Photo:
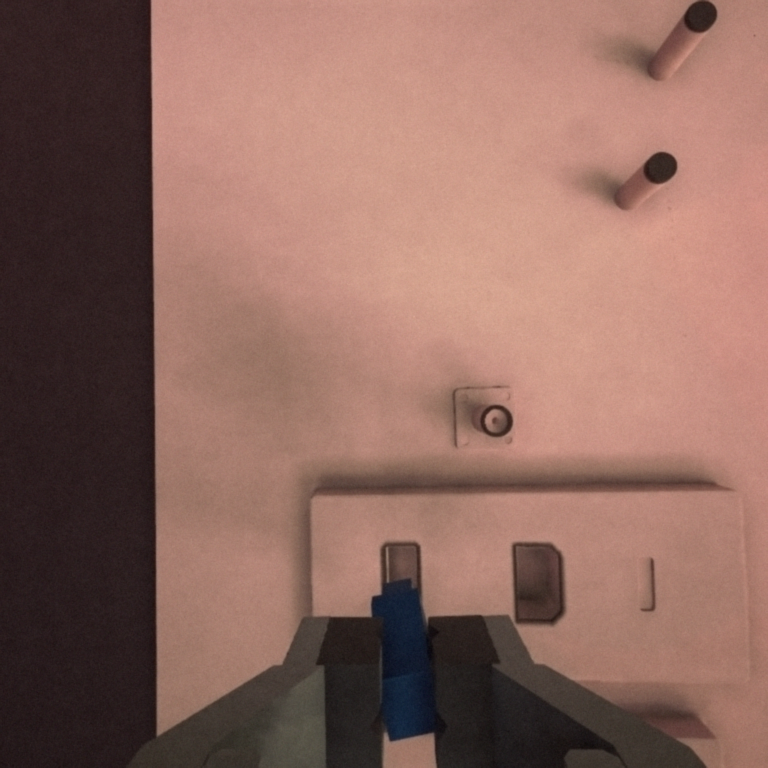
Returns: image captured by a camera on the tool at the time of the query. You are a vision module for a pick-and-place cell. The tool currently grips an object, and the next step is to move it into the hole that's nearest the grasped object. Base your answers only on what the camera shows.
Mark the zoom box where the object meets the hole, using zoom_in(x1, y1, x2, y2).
zoom_in(260, 448, 580, 768)
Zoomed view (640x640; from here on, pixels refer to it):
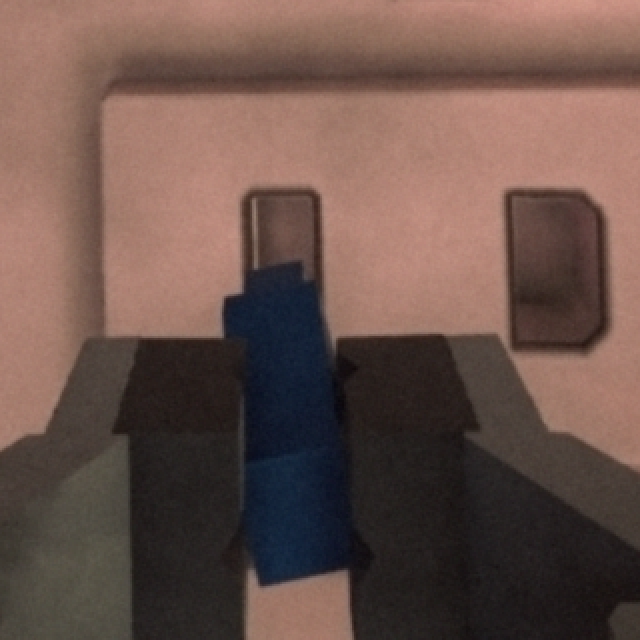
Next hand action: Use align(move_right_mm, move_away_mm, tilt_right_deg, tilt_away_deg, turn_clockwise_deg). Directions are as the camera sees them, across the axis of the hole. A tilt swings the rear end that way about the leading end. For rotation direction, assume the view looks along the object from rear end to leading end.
align(-1.3, 3.3, -1, 1, 13)
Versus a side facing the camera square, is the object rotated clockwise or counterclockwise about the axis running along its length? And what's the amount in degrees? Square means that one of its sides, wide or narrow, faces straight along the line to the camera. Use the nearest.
12° counterclockwise
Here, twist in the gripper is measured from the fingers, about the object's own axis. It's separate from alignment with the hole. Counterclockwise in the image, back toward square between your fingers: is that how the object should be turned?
No
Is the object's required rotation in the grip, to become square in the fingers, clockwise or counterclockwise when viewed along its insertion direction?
Clockwise
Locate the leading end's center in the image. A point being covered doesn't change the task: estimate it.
(293, 346)
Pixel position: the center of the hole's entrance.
(284, 270)
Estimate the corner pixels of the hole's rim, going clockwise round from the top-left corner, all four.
(251, 197), (313, 196), (317, 344), (255, 344)
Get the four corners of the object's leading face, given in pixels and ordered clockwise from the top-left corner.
(244, 272), (301, 258), (342, 421), (285, 435)
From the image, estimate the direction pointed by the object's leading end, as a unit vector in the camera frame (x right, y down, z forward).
[0.03, 0.04, 1.00]
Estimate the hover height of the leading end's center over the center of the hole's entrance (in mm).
26.4
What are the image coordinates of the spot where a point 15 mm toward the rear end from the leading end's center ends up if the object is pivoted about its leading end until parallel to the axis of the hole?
(293, 432)
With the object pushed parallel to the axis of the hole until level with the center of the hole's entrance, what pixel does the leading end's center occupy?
(294, 247)
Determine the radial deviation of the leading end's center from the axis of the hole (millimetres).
3.5
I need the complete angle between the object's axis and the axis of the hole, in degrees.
2
